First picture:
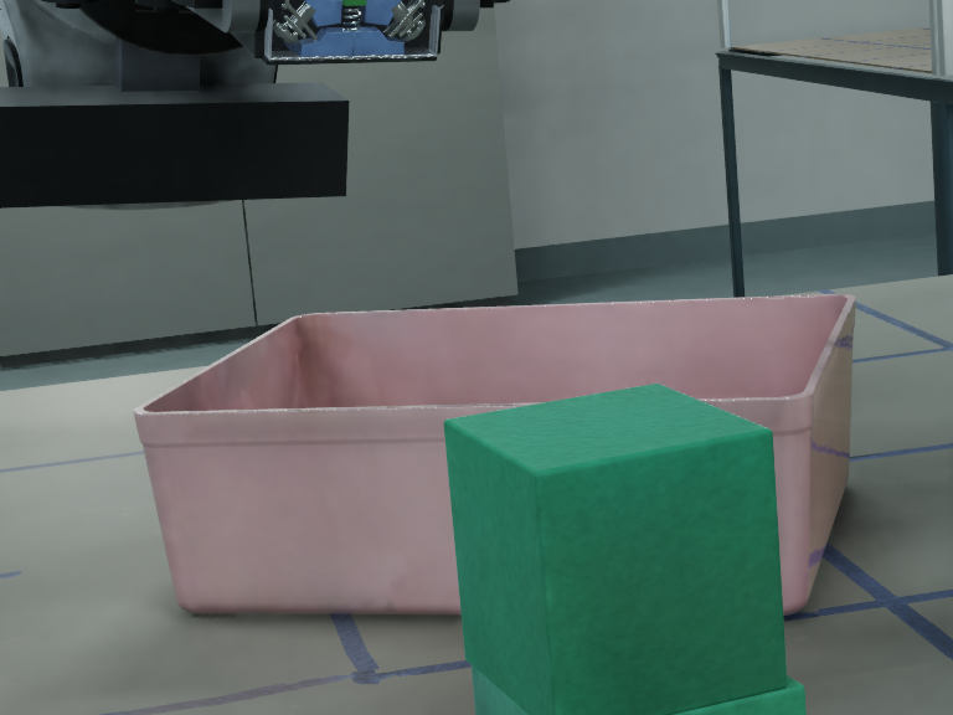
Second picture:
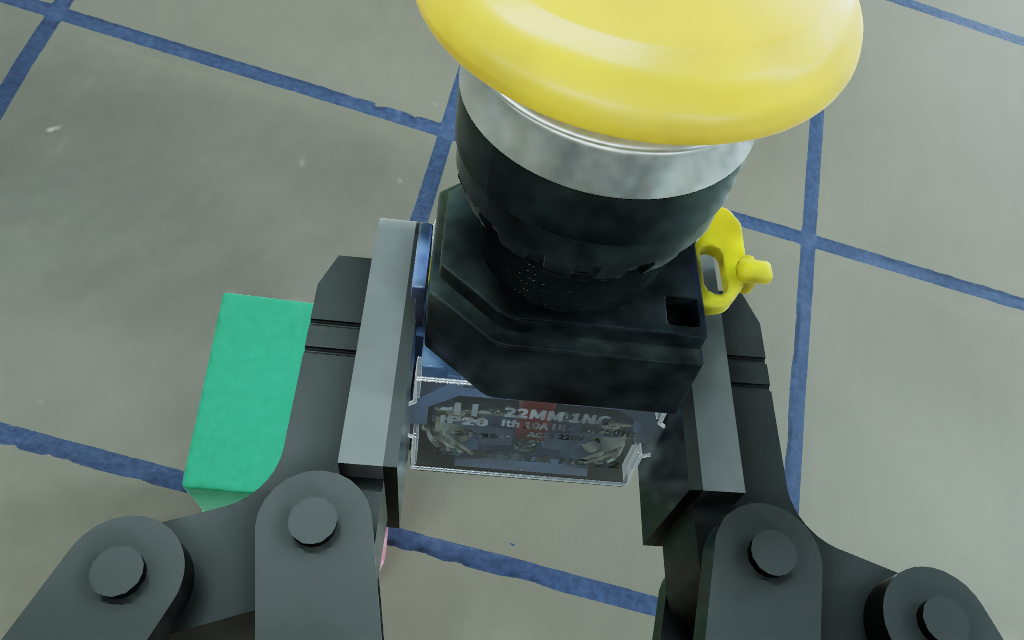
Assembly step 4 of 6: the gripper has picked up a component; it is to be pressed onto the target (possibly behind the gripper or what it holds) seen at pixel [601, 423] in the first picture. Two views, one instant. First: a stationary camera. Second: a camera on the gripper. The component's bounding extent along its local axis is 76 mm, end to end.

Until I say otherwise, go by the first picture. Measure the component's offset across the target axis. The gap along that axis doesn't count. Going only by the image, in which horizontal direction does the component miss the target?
Leftward

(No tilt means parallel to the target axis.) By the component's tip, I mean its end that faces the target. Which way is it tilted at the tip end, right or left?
left

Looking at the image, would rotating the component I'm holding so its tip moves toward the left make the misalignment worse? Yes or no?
Yes

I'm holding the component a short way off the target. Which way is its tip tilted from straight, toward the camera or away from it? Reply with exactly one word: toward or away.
away

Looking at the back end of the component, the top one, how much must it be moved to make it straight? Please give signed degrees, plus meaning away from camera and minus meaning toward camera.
+11°

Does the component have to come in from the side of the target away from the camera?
Yes

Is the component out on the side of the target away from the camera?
Yes
